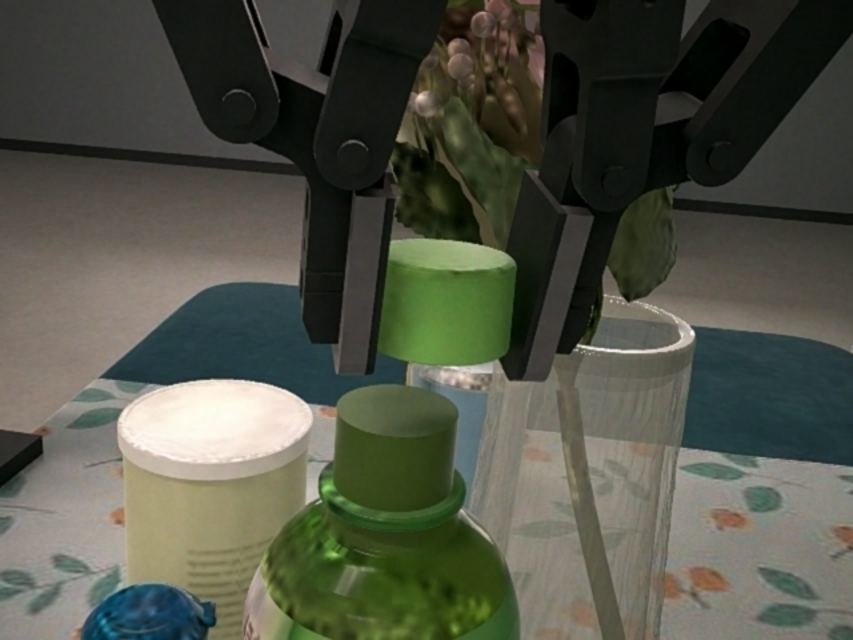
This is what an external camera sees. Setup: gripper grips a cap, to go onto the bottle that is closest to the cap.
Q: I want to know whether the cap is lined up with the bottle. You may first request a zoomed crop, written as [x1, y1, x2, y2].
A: [220, 170, 570, 520]
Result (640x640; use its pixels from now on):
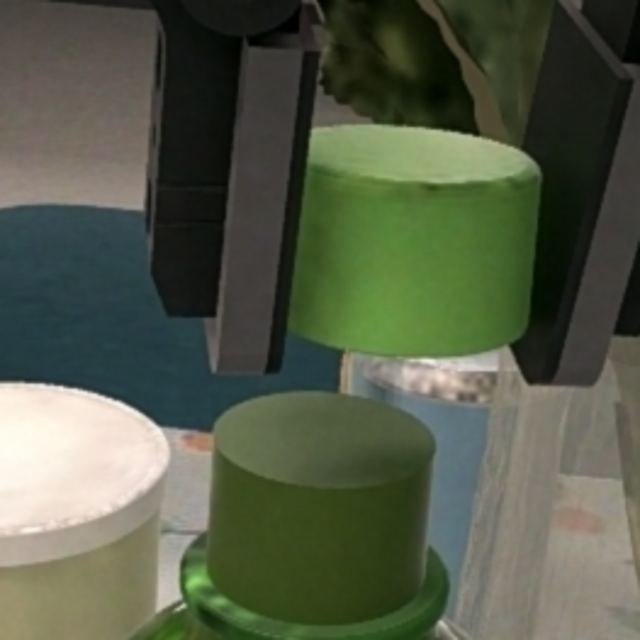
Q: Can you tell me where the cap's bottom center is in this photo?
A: (395, 311)
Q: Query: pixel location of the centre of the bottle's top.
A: (325, 436)
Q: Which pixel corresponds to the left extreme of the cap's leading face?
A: (263, 301)
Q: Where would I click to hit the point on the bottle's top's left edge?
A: (212, 427)
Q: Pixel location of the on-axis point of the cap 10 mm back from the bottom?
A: (402, 224)
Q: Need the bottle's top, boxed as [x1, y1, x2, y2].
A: [212, 391, 437, 487]
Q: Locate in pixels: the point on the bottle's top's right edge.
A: (437, 445)
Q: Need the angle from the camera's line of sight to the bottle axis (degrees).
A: 65.1 deg
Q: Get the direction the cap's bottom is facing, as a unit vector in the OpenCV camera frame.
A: [-0.07, 0.95, 0.30]
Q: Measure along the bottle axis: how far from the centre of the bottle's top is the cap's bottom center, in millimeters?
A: 17.4 mm
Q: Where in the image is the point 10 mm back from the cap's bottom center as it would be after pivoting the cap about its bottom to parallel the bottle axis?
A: (402, 224)
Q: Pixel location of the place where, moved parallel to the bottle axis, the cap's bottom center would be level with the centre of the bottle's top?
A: (383, 455)
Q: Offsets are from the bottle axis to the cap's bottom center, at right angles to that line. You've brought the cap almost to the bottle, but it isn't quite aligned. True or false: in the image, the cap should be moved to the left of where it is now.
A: True
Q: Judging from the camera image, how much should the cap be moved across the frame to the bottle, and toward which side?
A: 6.8 mm toward the left
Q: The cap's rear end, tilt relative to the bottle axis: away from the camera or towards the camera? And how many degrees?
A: away, 1.3 deg
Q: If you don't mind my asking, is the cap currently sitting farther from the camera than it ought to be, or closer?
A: closer
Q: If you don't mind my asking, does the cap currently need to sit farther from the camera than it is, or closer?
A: farther
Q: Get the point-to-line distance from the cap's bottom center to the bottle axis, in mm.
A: 7.8 mm
